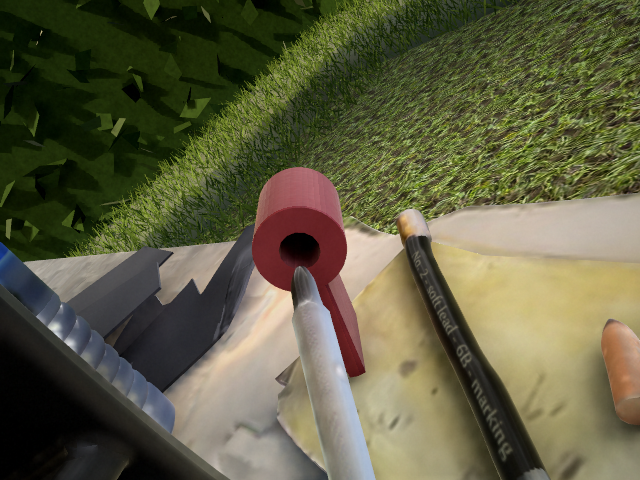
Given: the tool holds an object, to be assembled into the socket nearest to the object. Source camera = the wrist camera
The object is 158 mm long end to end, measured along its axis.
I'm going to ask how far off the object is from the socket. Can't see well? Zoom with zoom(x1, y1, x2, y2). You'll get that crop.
zoom(230, 200, 360, 330)
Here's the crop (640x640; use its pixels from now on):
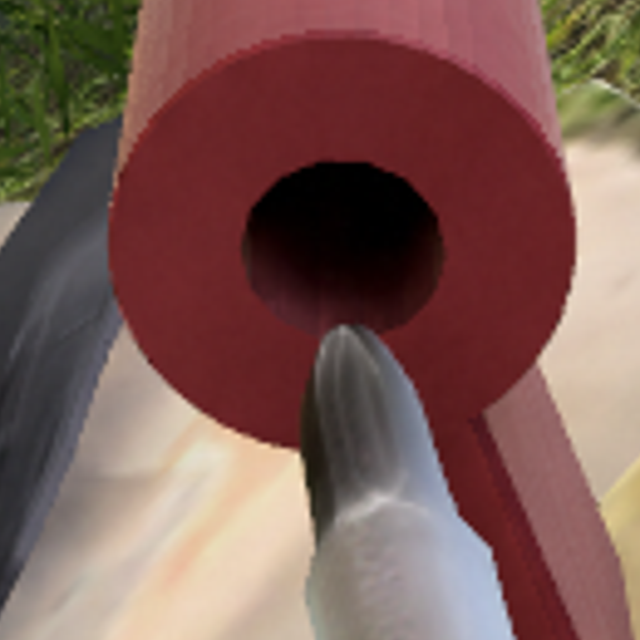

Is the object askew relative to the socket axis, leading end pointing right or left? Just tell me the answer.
Left

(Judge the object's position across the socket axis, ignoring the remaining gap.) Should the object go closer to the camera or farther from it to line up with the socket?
Closer

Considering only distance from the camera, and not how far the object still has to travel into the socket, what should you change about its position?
Move it closer to the camera

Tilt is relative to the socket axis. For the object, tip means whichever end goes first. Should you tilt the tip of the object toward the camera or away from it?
away

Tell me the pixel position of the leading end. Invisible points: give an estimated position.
(347, 345)

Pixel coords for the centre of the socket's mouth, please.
(342, 252)

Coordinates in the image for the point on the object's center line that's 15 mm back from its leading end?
(381, 492)

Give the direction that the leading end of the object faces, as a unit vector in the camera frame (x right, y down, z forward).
[-0.15, -0.50, 0.85]

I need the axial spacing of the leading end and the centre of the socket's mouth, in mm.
7.5

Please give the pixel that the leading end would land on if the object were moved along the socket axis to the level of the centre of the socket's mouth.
(347, 290)

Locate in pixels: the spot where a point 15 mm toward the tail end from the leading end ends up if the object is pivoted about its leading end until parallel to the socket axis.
(349, 469)

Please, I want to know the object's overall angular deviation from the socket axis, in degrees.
9
